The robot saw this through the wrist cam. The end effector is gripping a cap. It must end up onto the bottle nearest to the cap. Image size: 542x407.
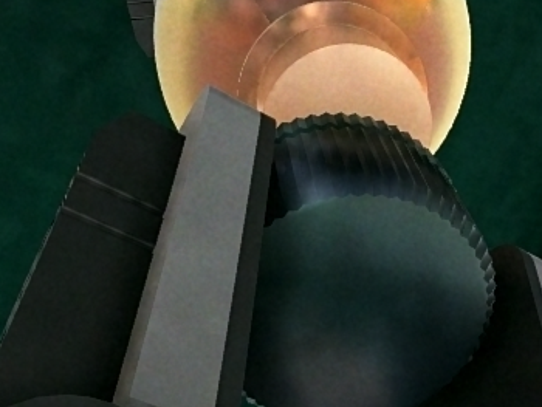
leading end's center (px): x=330, y=238
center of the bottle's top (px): x=347, y=133
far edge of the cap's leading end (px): x=366, y=337
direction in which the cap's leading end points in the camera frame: [-0.14, -0.51, 0.85]
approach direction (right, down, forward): [-0.13, -0.47, 0.87]
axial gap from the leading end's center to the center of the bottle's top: 25.4 mm
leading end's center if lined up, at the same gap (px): x=376, y=201
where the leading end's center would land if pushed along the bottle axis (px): x=311, y=164
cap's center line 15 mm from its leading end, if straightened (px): x=347, y=303
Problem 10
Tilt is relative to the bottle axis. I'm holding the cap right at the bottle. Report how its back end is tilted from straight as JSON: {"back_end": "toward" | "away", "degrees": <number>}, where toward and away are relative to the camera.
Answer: {"back_end": "away", "degrees": 3}
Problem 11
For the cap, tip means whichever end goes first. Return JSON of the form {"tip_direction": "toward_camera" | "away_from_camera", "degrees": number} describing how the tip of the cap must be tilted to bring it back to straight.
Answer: {"tip_direction": "away_from_camera", "degrees": 3}
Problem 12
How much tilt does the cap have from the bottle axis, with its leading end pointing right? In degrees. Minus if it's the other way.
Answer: 0
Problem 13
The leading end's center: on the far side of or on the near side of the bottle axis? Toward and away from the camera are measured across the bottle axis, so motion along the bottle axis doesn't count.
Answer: far side
